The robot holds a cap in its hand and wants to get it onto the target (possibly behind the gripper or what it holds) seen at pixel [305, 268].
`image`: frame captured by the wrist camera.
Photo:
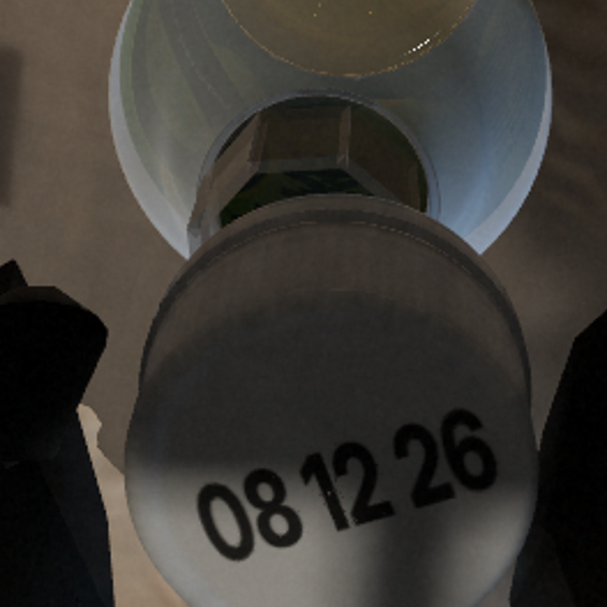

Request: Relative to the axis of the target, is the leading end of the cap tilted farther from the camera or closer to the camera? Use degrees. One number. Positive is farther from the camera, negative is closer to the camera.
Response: 3
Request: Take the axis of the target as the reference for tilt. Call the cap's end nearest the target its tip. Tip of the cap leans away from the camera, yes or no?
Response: Yes
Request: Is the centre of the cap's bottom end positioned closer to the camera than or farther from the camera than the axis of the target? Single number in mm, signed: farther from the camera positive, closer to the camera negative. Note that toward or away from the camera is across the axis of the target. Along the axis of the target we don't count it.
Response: -6
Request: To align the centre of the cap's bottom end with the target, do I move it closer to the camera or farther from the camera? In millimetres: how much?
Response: 6 mm farther
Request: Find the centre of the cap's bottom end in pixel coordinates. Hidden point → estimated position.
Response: [336, 369]
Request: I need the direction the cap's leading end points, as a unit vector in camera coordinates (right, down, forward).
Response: [0.05, -0.37, 0.93]
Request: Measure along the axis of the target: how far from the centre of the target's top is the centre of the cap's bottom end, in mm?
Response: 33 mm
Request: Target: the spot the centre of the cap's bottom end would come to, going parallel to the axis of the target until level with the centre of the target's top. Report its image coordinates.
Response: [344, 222]
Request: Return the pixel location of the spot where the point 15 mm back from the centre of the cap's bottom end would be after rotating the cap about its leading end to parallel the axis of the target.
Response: [330, 462]
